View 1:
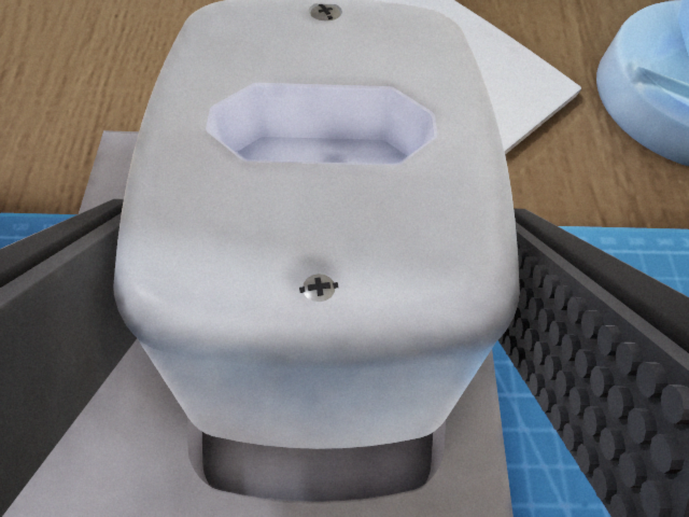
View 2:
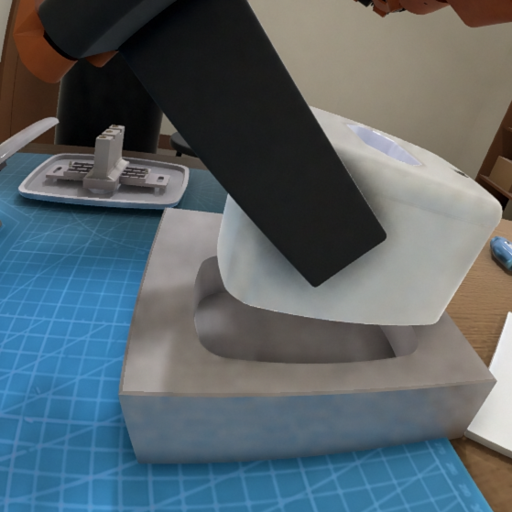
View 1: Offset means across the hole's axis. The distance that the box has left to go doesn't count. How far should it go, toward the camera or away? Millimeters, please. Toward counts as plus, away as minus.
+5.4 mm
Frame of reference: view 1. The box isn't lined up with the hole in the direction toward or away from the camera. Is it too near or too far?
Too far
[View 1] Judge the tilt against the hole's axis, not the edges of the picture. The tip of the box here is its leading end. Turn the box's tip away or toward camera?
away
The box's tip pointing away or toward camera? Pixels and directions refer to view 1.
toward
